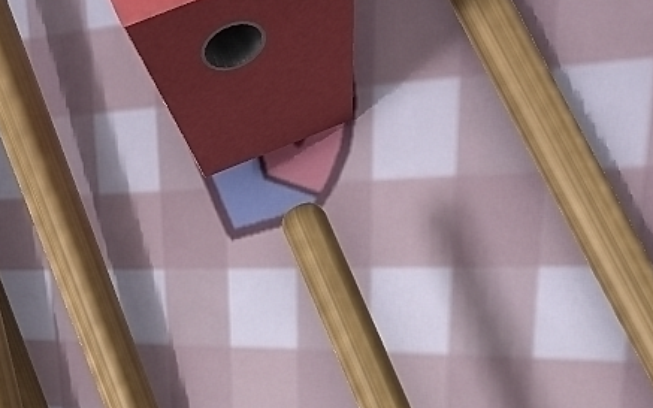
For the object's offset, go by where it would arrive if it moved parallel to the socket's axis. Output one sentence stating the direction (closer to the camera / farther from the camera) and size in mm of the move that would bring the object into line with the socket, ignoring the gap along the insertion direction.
Move it 3.3 mm closer to the camera.

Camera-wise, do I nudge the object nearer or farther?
nearer

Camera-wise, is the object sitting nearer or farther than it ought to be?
farther
